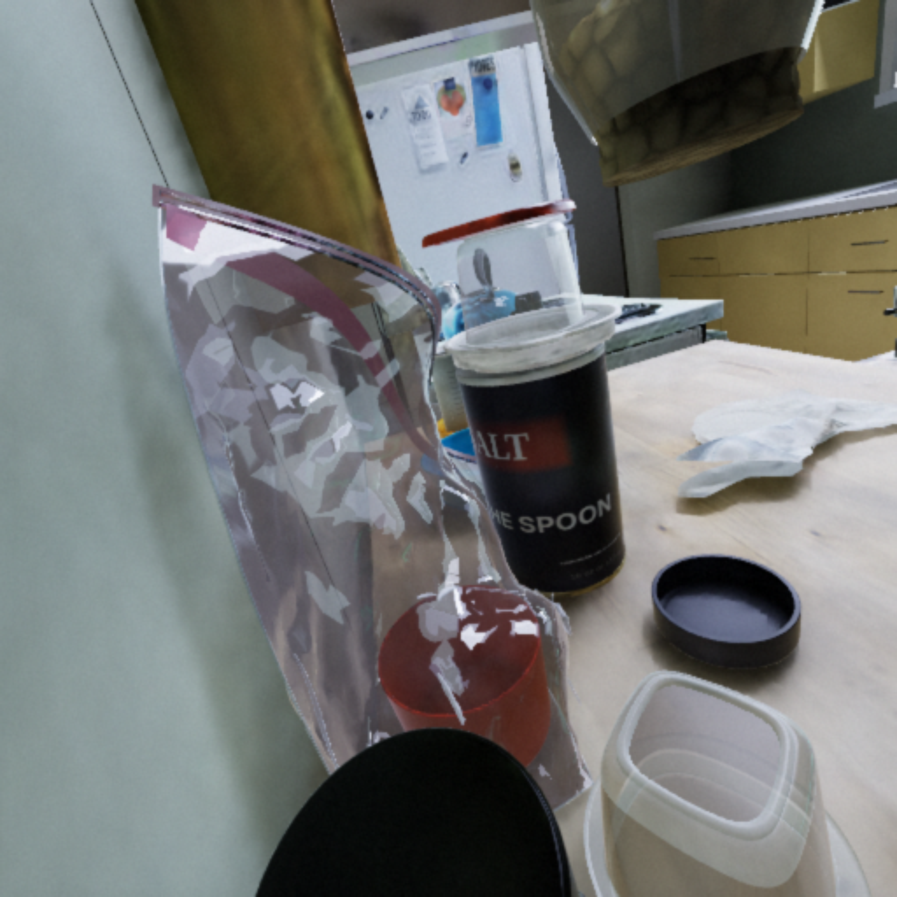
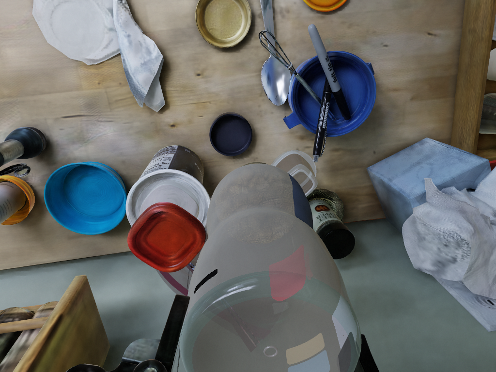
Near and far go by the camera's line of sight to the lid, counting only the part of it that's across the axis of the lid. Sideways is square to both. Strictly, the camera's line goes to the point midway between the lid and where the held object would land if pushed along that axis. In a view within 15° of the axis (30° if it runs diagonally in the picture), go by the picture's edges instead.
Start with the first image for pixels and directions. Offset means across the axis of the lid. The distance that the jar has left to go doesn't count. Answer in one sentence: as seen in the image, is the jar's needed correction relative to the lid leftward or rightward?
Its needed correction is rightward.

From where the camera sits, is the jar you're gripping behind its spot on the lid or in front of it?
In front

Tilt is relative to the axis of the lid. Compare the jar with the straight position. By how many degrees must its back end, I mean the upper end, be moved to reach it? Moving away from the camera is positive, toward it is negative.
-3.7°

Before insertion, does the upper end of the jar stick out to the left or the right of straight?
left

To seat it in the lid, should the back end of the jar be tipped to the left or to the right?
right

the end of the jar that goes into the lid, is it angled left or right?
right
